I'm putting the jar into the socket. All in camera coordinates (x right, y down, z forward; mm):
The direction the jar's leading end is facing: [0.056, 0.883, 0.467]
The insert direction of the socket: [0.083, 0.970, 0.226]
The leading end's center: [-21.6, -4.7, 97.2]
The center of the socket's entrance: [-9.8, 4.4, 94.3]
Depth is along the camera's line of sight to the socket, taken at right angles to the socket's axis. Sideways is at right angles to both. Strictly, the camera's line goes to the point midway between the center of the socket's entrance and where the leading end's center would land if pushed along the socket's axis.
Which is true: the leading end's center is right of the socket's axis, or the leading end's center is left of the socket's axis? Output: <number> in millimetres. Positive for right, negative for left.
-10.0

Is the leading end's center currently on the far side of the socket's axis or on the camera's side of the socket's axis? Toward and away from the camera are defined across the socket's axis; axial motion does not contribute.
Far side

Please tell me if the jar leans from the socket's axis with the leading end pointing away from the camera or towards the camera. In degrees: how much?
15° away

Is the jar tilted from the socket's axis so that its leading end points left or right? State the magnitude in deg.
1° right
